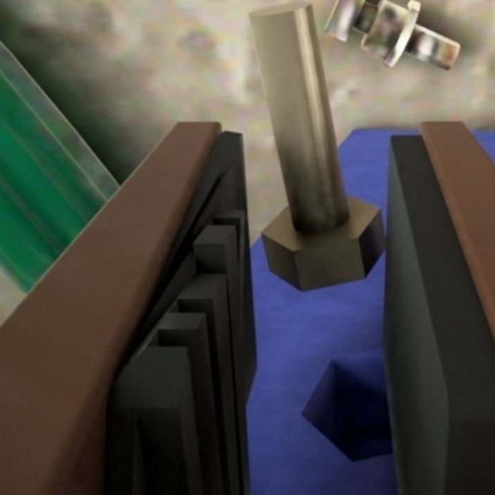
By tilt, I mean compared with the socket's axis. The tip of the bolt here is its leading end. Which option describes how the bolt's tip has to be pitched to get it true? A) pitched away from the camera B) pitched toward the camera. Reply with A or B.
A
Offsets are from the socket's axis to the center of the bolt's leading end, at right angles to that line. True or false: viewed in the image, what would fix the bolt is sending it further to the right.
True
